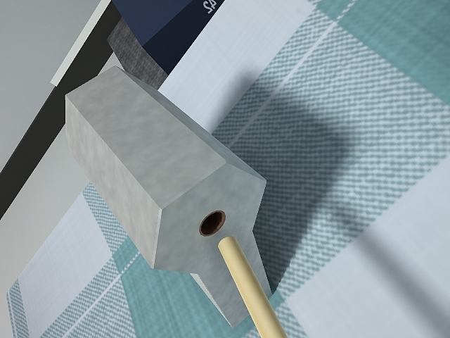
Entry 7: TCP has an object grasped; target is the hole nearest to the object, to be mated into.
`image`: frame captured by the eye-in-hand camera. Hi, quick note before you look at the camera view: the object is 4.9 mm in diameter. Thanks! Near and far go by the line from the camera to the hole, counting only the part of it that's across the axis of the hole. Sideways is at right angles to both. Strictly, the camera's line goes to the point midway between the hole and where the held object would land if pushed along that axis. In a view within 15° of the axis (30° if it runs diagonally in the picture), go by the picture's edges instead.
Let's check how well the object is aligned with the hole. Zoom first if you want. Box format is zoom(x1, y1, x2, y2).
zoom(170, 180, 310, 320)
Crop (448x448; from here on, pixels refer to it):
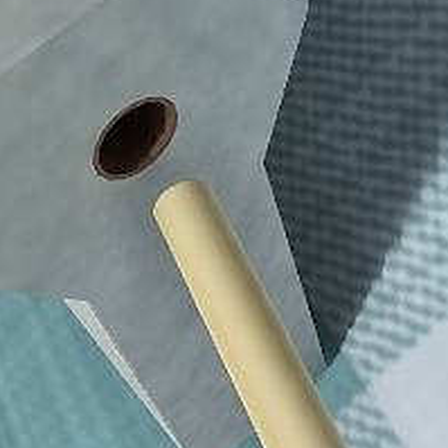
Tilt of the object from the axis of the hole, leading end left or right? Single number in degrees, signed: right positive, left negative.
+14
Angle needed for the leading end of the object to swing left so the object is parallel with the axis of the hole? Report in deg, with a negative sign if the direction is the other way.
+14
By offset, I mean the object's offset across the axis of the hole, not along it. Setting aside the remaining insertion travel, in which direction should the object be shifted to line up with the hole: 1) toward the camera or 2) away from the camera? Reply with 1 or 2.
1
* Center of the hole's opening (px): [136, 138]
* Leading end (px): [180, 196]
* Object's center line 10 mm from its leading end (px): [233, 302]
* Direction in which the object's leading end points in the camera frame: [-0.38, -0.64, 0.67]
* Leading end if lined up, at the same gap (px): [158, 163]
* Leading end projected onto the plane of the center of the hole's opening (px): [158, 173]
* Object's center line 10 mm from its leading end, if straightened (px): [260, 283]
